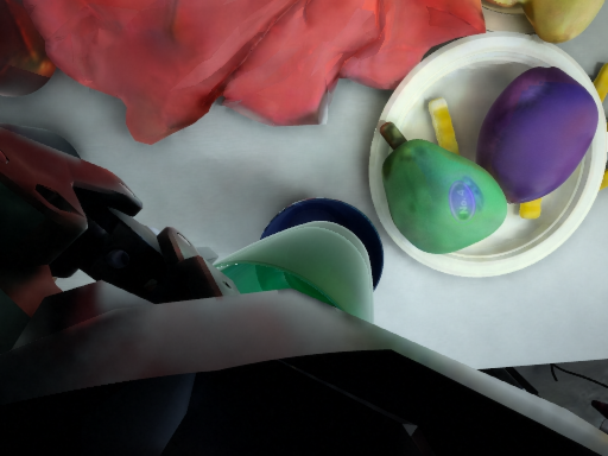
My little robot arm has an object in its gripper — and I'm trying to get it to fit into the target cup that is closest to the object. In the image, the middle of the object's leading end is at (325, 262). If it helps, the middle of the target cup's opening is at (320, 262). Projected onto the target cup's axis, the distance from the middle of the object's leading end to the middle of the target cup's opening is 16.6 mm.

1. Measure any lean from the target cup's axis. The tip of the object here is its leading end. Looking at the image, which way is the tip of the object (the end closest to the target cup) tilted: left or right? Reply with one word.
right

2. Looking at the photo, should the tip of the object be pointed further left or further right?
It should be pointed further left.

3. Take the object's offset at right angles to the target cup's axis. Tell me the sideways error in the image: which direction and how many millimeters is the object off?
Right, 2.7 mm

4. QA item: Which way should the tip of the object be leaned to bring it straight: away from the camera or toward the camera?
The tip should be leaned 5° away from the camera.

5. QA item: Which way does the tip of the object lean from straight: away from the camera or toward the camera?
The tip leans 5° toward the camera.

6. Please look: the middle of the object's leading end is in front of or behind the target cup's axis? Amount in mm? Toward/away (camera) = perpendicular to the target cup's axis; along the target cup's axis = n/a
4.0 mm in front

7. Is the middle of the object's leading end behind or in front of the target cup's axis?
In front
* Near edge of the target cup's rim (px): (303, 202)
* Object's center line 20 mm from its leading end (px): (314, 279)
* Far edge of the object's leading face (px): (337, 302)
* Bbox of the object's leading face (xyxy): [282, 220, 370, 302]
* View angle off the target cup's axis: 17 deg
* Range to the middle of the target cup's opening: 22.7 cm
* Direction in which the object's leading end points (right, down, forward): [0.31, -0.36, 0.88]
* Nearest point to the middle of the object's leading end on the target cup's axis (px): (322, 270)
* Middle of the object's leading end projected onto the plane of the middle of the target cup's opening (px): (322, 254)
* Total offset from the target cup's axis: 4.8 mm
